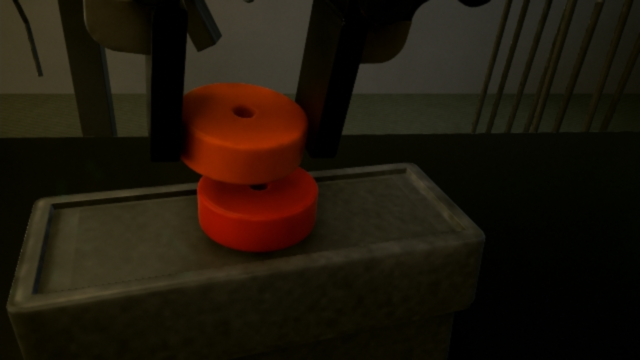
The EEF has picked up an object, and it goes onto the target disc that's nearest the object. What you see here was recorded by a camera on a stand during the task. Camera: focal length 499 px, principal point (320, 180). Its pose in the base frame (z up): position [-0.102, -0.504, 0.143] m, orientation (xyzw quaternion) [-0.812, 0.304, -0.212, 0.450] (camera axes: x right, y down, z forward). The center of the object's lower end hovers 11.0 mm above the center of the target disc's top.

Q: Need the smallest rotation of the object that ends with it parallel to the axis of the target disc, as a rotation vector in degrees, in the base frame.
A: [-8, -1, 0]
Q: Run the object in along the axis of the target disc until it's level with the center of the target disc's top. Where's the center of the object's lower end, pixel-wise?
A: (240, 183)
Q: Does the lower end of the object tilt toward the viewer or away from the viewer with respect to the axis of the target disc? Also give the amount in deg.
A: Away, 6 degrees
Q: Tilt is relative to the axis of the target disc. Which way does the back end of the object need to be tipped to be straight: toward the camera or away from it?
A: The back end needs to be tipped away from the camera.
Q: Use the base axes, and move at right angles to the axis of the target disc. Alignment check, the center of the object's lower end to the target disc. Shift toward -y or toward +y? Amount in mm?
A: -y, 3.1 mm
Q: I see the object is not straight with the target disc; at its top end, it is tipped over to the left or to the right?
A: It is tipped to the right.
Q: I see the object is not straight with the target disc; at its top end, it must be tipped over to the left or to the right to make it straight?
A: It must be tipped to the left.
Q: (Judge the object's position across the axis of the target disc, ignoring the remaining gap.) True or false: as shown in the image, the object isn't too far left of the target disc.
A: False
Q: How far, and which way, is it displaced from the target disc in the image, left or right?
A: 5.1 mm left
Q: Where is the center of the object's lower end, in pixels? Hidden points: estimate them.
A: (240, 148)
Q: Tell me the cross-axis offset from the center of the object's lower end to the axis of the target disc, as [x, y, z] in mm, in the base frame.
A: [4.1, -3.1, 0.0]
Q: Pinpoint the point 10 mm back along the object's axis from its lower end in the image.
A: (243, 116)
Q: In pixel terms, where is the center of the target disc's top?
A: (258, 183)
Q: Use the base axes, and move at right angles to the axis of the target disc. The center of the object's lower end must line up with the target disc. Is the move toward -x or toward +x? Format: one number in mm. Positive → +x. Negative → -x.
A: 4.1
